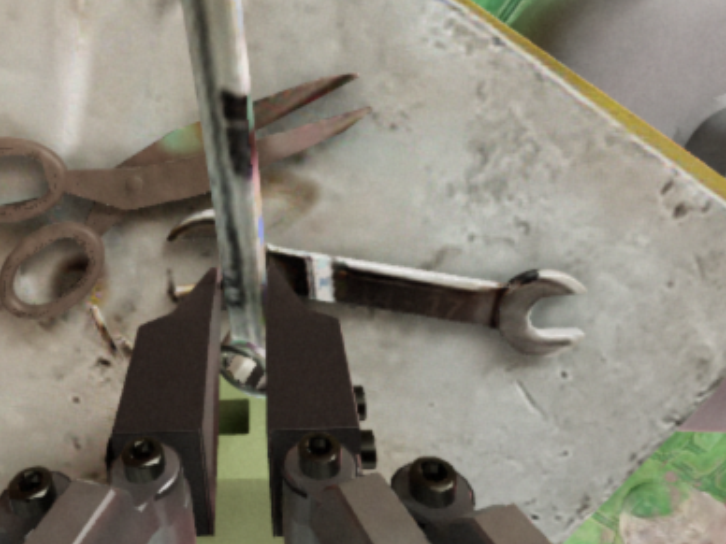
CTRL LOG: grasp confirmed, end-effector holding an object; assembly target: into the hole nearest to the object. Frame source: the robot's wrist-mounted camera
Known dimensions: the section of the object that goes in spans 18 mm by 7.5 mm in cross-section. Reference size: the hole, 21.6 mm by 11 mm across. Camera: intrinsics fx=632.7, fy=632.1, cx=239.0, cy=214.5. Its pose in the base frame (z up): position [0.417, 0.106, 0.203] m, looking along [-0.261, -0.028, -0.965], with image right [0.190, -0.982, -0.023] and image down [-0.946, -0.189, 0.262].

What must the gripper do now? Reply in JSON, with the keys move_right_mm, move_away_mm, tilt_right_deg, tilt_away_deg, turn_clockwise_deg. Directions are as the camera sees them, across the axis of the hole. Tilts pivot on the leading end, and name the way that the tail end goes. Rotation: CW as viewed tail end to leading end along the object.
{"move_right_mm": -13.0, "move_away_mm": 6.1, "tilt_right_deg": 2, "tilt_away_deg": -1, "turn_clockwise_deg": -27}
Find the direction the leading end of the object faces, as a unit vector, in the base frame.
[-0.88, -0.26, -0.39]
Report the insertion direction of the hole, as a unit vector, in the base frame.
[-0.88, -0.23, -0.41]
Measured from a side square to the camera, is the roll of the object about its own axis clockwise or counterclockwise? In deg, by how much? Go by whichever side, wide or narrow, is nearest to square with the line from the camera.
33° clockwise
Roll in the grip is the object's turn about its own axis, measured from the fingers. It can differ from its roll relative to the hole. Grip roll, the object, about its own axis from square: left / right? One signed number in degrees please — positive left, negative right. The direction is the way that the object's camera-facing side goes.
+27
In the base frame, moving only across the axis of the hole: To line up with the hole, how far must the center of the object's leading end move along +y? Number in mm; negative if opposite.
+14
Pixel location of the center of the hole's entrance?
(209, 417)
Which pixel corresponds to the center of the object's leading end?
(256, 384)
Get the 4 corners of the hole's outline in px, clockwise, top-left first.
(172, 400), (249, 398), (249, 434), (168, 436)
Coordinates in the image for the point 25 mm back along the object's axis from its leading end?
(246, 314)
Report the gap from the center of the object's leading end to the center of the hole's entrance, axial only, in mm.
20
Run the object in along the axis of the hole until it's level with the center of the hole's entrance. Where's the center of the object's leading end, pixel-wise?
(260, 430)
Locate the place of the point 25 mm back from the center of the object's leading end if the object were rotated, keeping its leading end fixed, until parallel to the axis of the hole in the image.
(250, 315)
